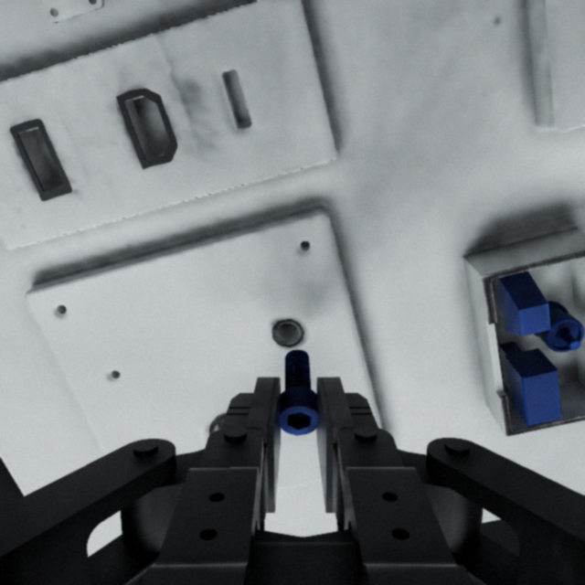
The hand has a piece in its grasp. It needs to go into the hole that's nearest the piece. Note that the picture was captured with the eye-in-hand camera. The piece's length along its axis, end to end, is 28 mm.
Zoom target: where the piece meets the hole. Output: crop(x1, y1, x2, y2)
crop(220, 290, 370, 440)
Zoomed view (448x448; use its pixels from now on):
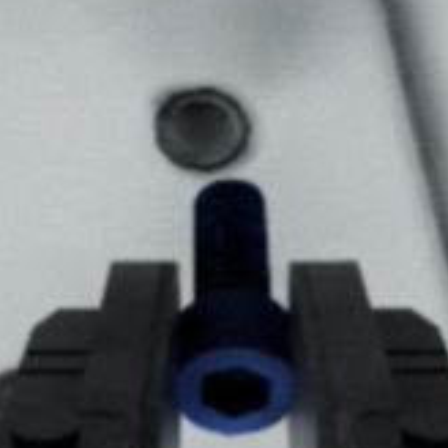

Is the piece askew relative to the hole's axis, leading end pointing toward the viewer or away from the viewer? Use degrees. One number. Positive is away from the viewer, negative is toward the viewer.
-12

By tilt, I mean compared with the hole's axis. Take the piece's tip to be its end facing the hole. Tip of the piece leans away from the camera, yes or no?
No

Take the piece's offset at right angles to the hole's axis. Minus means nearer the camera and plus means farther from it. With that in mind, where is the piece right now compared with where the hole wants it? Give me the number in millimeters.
+1.6 mm

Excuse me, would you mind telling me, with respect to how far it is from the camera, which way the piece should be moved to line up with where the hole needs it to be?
Nearer the camera

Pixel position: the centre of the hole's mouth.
[201, 130]

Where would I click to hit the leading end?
[229, 203]

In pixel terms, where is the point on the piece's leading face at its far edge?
[228, 230]

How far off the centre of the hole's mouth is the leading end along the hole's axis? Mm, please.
14.9 mm

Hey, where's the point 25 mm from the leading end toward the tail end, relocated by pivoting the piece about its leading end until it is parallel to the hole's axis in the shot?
[230, 329]

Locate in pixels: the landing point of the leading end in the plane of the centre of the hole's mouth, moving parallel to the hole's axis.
[228, 142]
